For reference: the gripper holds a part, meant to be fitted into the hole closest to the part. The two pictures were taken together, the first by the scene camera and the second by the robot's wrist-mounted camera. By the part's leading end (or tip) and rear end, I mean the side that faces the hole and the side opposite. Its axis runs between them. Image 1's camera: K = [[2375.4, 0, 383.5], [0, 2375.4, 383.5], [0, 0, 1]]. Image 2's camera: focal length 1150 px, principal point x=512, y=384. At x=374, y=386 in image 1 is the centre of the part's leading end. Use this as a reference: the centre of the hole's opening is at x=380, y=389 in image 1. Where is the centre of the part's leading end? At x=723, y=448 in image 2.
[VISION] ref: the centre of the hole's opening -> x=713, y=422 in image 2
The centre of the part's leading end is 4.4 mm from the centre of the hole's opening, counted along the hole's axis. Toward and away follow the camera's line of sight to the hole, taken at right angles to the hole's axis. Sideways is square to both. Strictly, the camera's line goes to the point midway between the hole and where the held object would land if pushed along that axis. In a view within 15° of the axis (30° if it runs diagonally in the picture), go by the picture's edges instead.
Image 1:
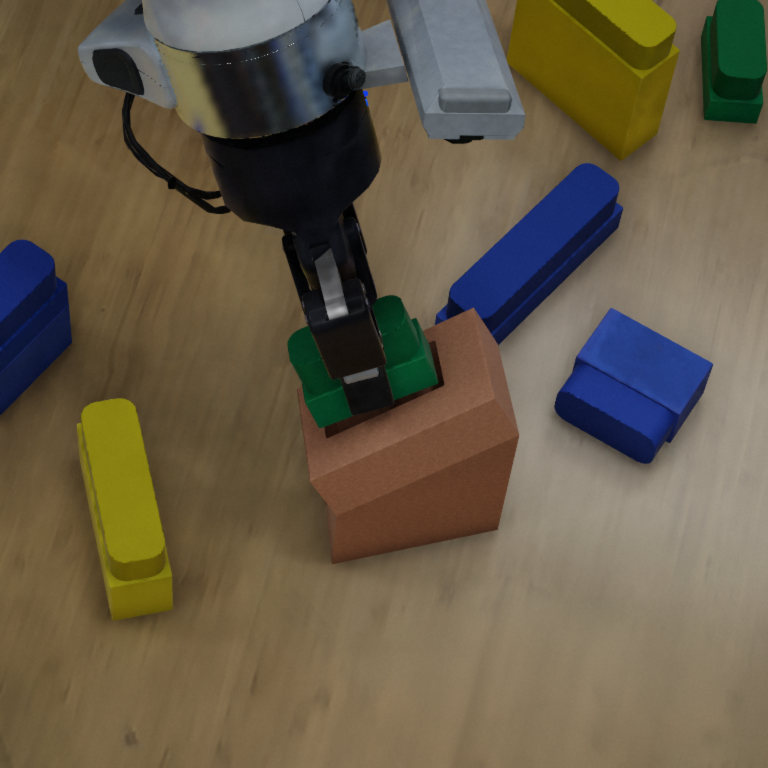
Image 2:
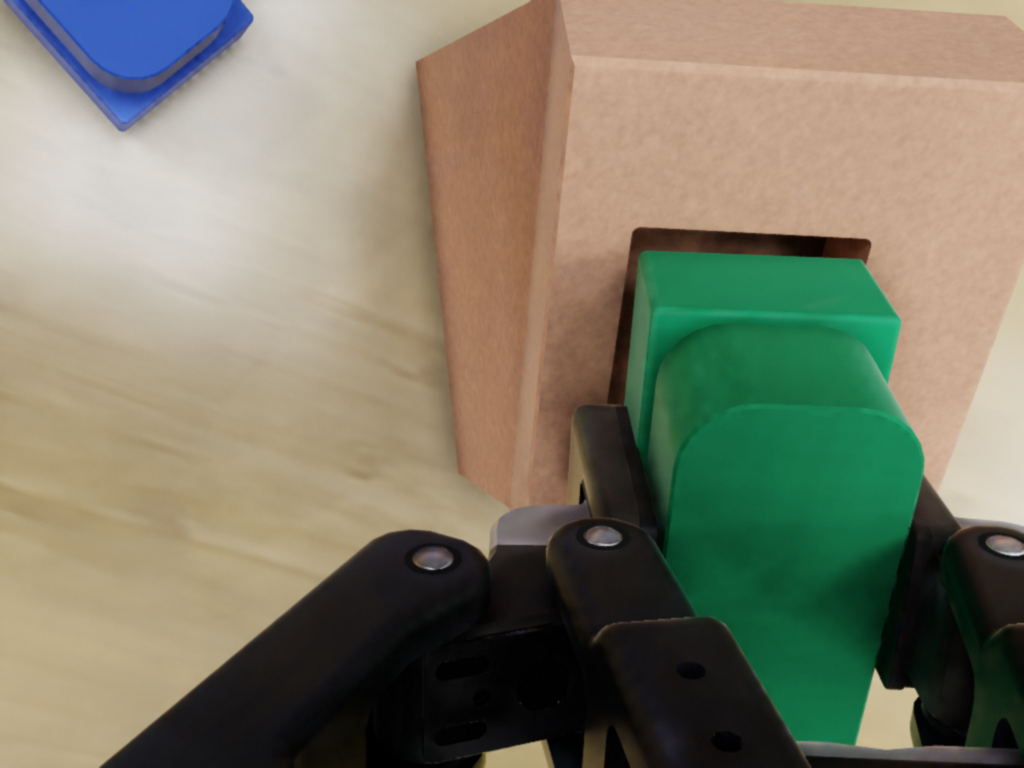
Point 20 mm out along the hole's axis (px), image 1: x=362, y=363
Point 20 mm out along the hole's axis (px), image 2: x=737, y=510
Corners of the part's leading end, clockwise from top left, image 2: x=639, y=249, x=865, y=258, x=793, y=614, x=604, y=607
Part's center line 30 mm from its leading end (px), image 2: x=757, y=573
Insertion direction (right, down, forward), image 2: [-0.03, -0.58, 0.82]
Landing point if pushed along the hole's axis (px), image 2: x=718, y=430
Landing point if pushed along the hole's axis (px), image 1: x=378, y=391
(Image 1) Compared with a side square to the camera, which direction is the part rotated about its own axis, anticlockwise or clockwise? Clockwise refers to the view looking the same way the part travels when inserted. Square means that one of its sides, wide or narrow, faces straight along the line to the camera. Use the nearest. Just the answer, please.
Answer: Clockwise
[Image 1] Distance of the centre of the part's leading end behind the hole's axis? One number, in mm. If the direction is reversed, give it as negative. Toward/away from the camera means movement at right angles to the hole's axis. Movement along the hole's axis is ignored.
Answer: -0.6
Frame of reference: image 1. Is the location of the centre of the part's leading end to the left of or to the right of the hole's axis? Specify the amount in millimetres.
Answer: Left, 1.7 mm
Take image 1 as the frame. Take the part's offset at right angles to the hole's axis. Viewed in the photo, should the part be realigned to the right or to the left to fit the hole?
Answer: Right
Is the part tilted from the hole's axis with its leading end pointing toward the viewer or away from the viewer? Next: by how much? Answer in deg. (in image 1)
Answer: Toward, 1°
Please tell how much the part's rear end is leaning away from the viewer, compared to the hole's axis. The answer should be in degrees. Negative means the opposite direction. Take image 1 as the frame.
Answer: 1
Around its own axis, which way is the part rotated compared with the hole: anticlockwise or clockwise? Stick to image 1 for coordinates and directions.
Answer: Anticlockwise
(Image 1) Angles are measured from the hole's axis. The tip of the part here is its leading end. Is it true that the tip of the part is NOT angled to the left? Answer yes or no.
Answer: no
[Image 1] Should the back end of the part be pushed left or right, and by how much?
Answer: Left, 7°
